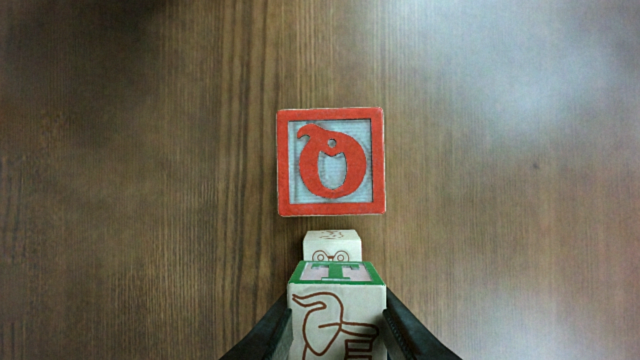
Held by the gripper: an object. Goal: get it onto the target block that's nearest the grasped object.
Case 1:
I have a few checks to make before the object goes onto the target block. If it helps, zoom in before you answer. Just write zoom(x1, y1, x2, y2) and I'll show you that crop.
zoom(250, 190, 420, 360)
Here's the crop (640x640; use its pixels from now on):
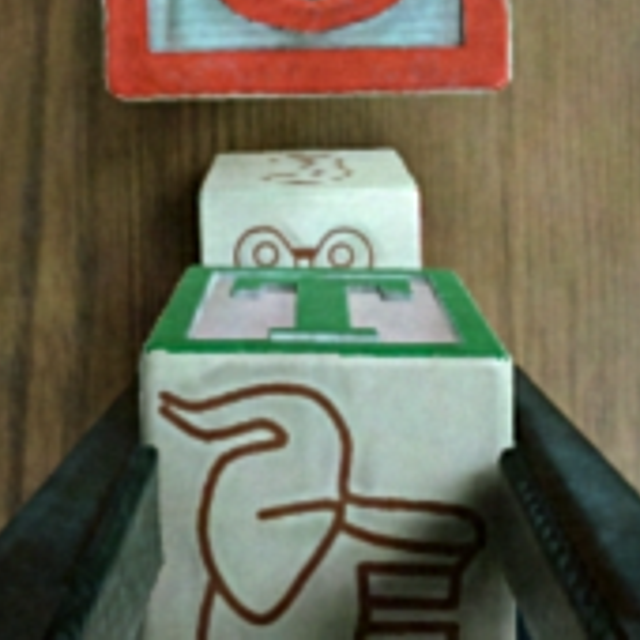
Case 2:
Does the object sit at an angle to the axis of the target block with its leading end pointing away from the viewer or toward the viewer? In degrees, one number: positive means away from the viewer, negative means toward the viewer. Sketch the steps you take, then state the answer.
Leading end at (320, 407)
20 mm back along its center line: (323, 494)
If it were straight, that would be at (327, 511)
The difference has a component of 16.9 px toward the viewer
At about 11.6 px/mm, that's 16.9 / 11.6 = 1.5 mm
Its tail end leans asin(1.5 / 20) = 4° that way, so its leading end points away from the viewer
Answer: 4
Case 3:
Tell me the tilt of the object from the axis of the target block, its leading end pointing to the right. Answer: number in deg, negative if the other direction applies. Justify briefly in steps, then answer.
Leading end at (320, 407)
20 mm back along its center line: (323, 494)
If it were straight, that would be at (327, 511)
The difference has a component of 3.6 px to the left
At about 11.48 px/mm, that's 3.6 / 11.48 = 0.3 mm
Its tail end leans asin(0.3 / 20) = 1° that way, so its leading end points to the right
Answer: 1
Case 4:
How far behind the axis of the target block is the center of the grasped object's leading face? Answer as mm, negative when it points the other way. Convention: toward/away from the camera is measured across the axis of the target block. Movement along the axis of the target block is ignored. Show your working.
Leading end at (320, 407), target block at (311, 300)
Gap along the axis ≈ 25.5 mm
Pushed straight on, it lands at (314, 321)
Its miss has a component of 21.2 px away from the viewer
Scale that way ≈ 7.45 px/mm
Offset = 21.2 / 7.45 = 2.8 mm
Answer: 2.8
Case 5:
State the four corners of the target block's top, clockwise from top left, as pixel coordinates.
(196, 193), (420, 187), (427, 409), (203, 413)
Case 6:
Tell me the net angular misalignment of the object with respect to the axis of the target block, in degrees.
4
